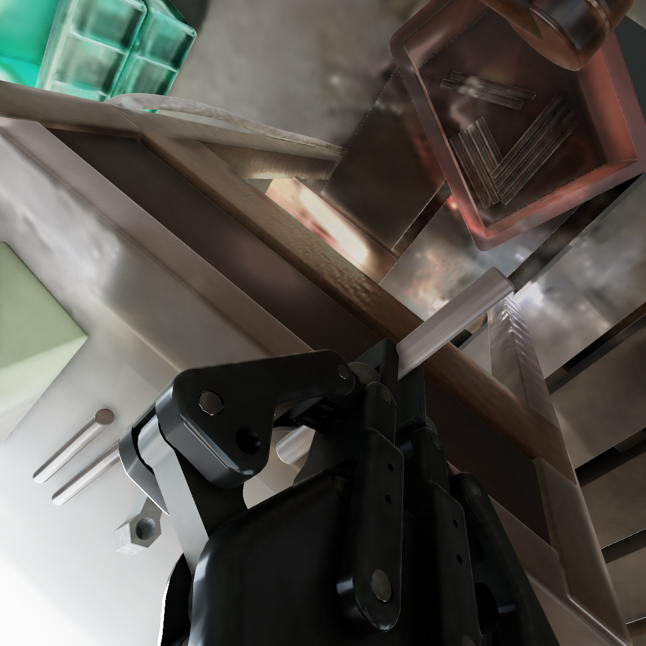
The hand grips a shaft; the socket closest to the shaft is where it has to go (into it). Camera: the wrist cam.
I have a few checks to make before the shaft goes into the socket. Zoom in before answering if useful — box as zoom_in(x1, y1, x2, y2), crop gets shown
zoom_in(110, 320, 400, 610)
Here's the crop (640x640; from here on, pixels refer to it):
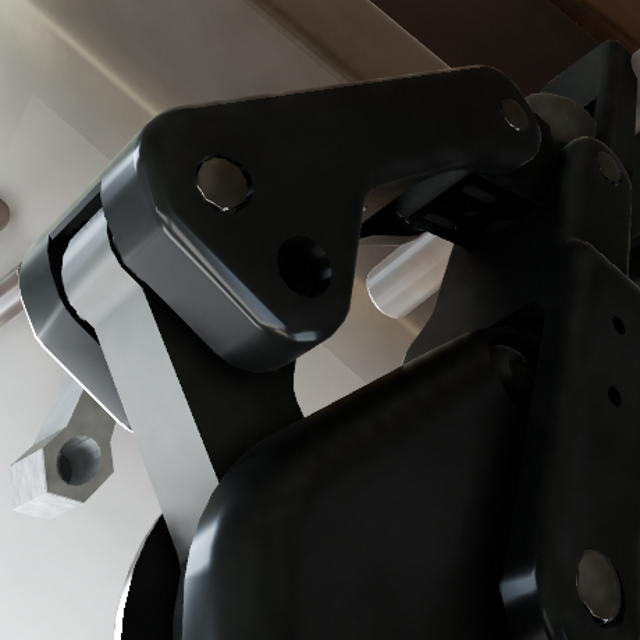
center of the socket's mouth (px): [79, 460]
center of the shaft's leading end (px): [385, 294]
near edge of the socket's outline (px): [57, 471]
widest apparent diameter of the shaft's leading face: 57 px
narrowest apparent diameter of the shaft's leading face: 33 px
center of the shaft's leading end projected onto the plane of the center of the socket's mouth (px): [103, 443]
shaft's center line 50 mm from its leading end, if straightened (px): [558, 202]

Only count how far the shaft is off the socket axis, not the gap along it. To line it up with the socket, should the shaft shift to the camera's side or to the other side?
the camera's side

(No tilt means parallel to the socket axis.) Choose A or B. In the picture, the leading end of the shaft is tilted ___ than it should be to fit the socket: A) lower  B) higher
A

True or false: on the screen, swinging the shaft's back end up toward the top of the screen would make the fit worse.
True

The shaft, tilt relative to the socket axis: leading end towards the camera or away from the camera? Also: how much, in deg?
towards, 8 degrees

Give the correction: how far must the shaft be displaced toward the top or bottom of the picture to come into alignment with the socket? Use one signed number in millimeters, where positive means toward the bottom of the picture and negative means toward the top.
+1.0 mm

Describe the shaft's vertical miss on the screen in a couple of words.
Too far up
